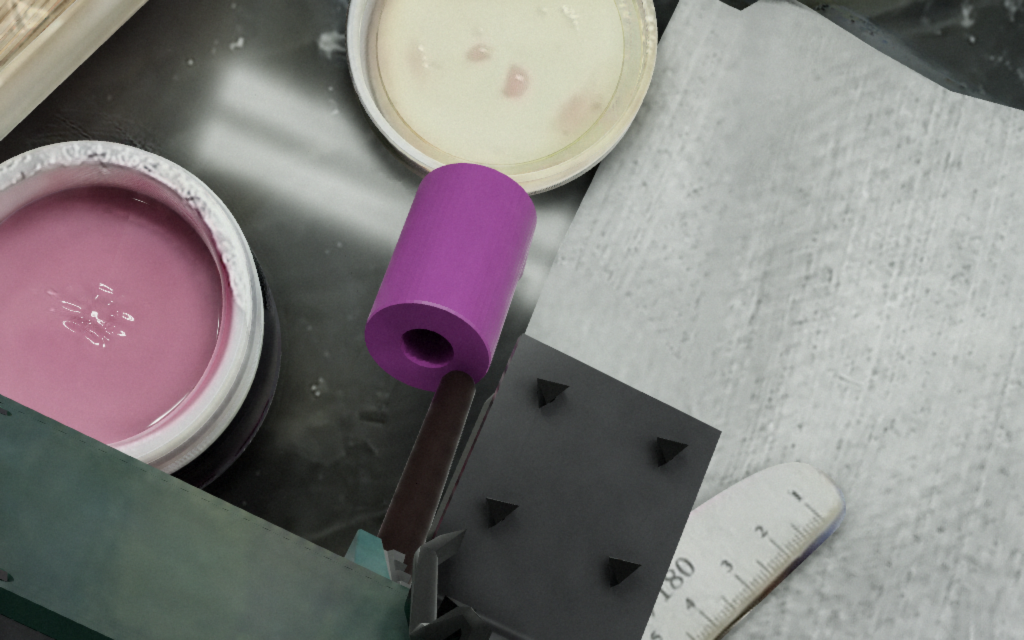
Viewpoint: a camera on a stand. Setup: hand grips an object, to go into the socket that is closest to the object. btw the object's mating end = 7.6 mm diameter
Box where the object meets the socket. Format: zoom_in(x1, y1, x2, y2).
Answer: zoom_in(350, 300, 570, 520)
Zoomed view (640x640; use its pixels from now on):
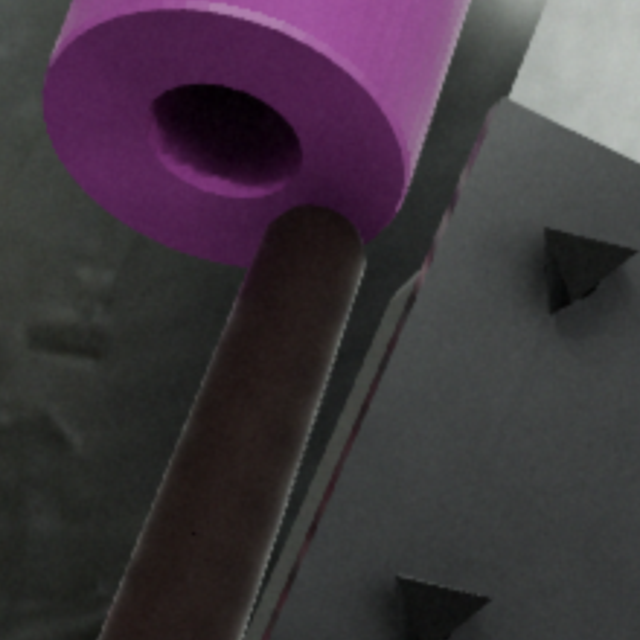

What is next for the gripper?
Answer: Move the object 7.5 mm left and 3.7 mm to the near side. Then push it straight in.

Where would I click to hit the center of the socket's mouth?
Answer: [222, 141]

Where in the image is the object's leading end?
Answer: [322, 228]

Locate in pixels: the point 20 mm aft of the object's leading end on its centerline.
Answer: [232, 470]

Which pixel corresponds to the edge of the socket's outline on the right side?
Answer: [300, 168]

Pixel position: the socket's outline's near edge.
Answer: [240, 90]

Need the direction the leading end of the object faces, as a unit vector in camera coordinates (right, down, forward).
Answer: [0.25, -0.70, 0.67]

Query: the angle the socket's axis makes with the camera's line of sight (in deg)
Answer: 49.8 degrees

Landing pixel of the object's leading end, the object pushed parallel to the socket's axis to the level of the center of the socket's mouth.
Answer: [325, 218]

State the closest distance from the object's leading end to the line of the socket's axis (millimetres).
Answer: 8.3 mm
